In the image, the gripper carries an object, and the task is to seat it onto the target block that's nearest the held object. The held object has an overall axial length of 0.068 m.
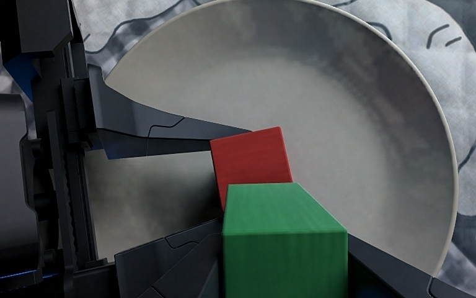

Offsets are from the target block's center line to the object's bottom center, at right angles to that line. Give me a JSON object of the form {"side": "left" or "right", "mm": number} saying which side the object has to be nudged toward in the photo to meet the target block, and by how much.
{"side": "left", "mm": 5}
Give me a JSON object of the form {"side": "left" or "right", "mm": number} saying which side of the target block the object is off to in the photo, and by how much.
{"side": "right", "mm": 5}
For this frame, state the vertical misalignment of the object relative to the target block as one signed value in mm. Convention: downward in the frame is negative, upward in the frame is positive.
-21 mm
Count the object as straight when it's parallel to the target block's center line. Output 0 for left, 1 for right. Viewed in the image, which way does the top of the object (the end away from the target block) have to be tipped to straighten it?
0
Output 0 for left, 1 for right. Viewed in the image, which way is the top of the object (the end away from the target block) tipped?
1
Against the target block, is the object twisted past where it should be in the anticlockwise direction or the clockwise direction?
clockwise
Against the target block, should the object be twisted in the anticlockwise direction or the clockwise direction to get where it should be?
anticlockwise
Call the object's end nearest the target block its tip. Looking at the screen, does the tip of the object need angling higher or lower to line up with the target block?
Lower
